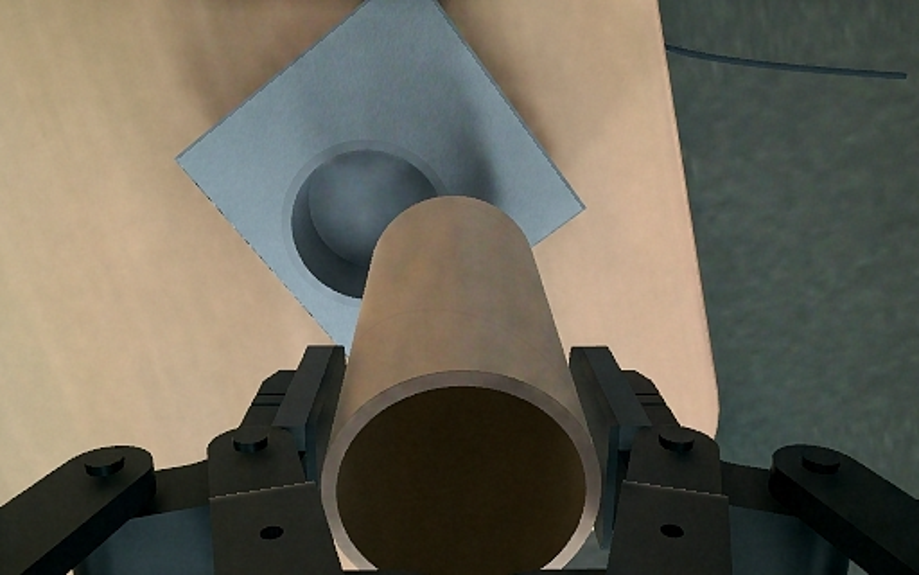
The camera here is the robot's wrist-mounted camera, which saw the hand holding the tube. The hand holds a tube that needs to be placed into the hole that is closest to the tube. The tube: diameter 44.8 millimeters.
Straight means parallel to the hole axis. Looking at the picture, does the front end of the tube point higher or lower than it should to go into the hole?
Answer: higher
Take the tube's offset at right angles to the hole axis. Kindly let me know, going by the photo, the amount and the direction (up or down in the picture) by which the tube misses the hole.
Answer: Down, 6.5 mm
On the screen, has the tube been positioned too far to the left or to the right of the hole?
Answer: It has been positioned too far to the right.
